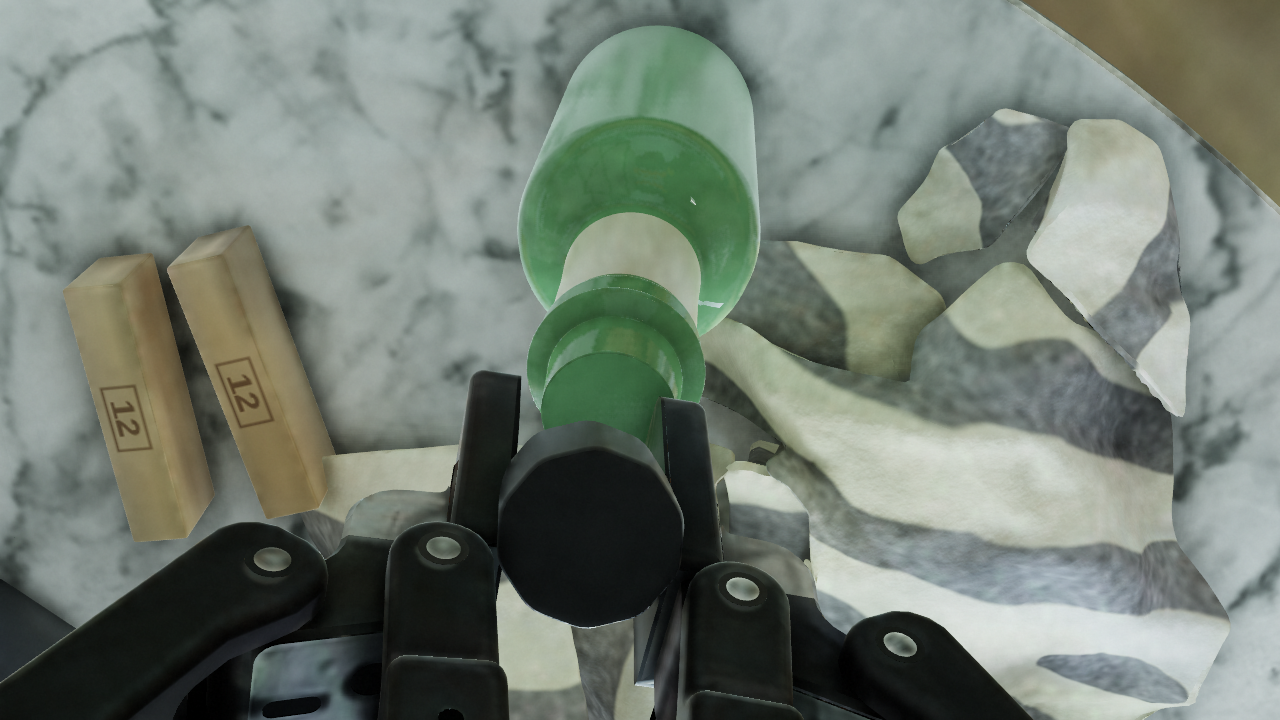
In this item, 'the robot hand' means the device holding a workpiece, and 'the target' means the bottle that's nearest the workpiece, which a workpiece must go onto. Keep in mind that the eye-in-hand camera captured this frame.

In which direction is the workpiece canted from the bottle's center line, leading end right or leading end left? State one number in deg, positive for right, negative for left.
-5
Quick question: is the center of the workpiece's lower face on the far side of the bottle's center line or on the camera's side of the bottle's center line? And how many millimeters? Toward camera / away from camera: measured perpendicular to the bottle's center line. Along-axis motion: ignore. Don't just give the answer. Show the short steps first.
Leading end at (583, 505), bottle at (608, 414)
Gap along the axis ≈ 30.6 mm
Pushed straight on, it lands at (602, 405)
Its miss has a component of 8.0 px towards the camera
Scale that way ≈ 6.17 px/mm
Offset = 8.0 / 6.17 = 1.3 mm
Answer: 1.3 mm to the camera's side
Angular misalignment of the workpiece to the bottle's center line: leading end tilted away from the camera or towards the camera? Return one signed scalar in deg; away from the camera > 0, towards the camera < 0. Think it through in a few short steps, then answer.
If it were straight, the workpiece would be seen about 29° from end-on
It's seen about 17° from end-on
Its back end leans 29 - 17 = 12° towards the camera, so its leading end points away from the camera
Answer: +12
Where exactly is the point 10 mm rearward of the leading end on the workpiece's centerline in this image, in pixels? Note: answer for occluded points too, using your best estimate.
(587, 529)
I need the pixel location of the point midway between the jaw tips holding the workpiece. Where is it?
(577, 438)
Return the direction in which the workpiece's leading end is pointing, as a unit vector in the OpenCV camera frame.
[-0.08, -0.19, 0.98]
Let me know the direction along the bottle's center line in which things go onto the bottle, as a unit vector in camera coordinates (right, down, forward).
[0.05, -0.39, 0.92]
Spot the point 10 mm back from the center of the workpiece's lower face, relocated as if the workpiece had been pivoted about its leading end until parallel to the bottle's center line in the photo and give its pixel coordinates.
(576, 545)
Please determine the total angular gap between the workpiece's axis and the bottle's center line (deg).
14
